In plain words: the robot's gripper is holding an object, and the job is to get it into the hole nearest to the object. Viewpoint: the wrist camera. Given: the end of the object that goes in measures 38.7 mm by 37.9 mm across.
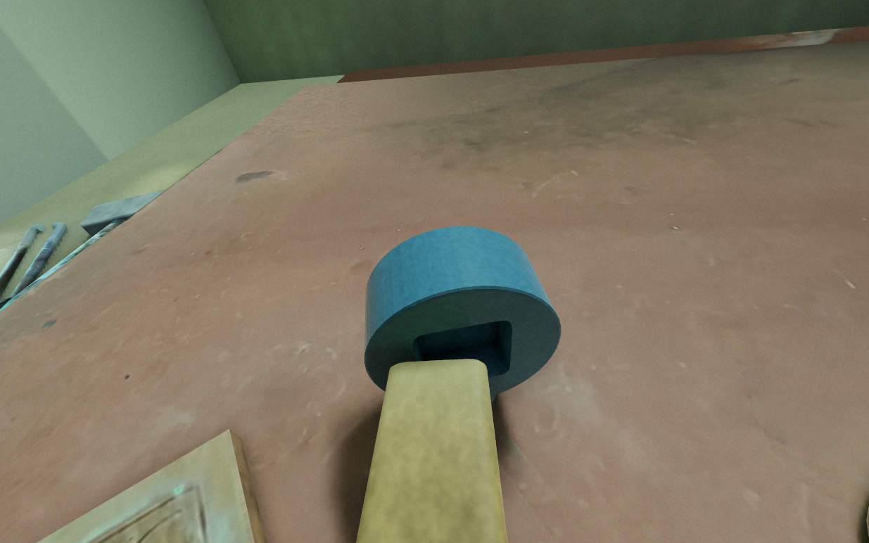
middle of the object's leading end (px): [442, 385]
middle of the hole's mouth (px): [464, 356]
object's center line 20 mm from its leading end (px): [440, 434]
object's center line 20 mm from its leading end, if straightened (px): [450, 434]
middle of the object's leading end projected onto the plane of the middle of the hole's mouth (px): [439, 368]
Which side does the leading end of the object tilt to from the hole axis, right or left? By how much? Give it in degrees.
9° right
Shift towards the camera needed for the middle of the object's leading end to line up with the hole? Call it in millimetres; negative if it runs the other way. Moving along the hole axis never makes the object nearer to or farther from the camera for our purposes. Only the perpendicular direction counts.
4.5
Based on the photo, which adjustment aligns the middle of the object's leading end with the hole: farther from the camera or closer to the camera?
closer
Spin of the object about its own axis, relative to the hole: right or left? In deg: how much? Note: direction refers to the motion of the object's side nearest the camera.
1° left
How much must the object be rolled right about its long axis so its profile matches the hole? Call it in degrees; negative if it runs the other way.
1
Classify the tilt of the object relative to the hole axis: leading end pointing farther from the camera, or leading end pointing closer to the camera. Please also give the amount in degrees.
4° farther
